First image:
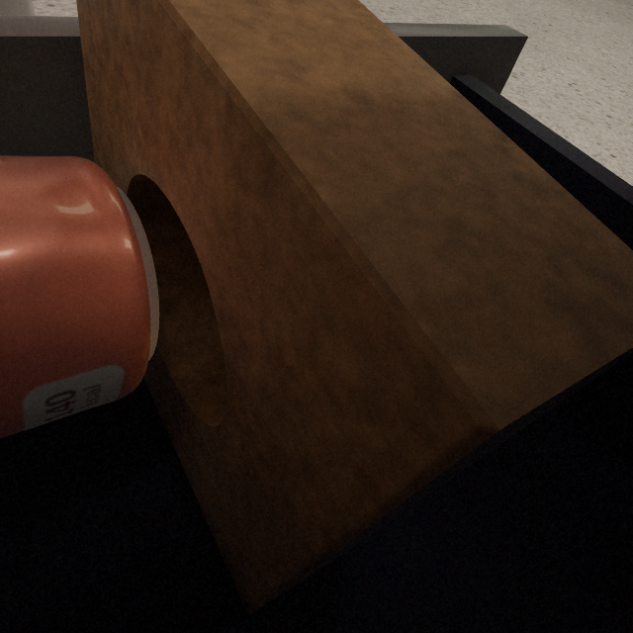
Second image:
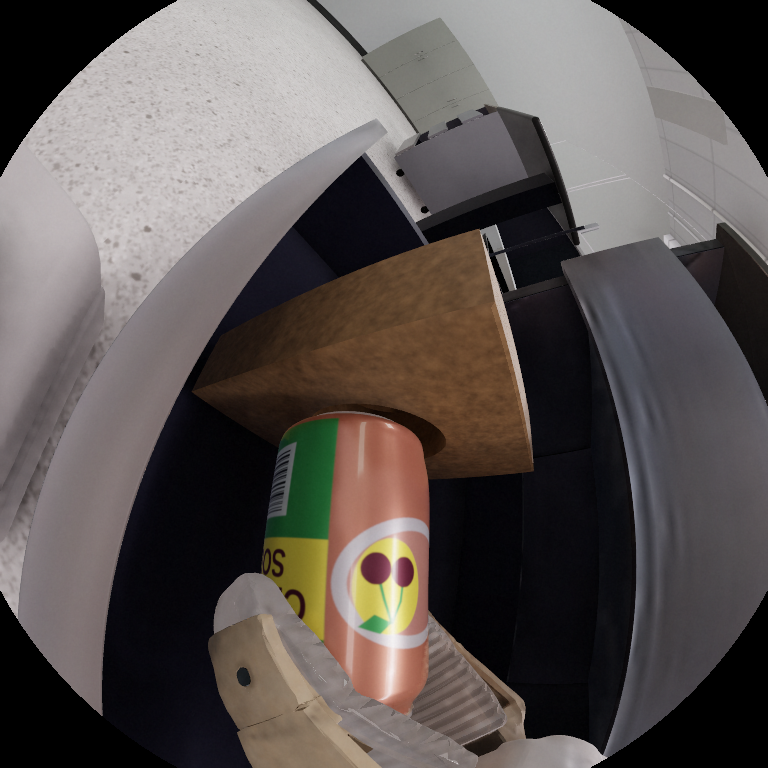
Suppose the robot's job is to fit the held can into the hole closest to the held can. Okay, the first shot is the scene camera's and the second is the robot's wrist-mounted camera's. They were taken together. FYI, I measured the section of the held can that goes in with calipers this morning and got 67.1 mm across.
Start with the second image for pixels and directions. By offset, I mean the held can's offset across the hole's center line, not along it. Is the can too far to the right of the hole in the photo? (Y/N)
N

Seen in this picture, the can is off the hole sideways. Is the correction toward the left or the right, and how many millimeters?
Toward the right, 11 mm

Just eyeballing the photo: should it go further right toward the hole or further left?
It should go further right.

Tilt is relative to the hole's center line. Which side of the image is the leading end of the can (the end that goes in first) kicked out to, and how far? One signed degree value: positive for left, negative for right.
6.8°

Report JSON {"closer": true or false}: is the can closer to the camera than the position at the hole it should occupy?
{"closer": true}

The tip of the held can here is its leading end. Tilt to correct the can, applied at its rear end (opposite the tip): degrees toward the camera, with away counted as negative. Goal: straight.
-4.6°

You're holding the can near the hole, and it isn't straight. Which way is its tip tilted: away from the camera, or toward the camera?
away

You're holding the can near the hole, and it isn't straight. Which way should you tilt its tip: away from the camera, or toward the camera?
toward
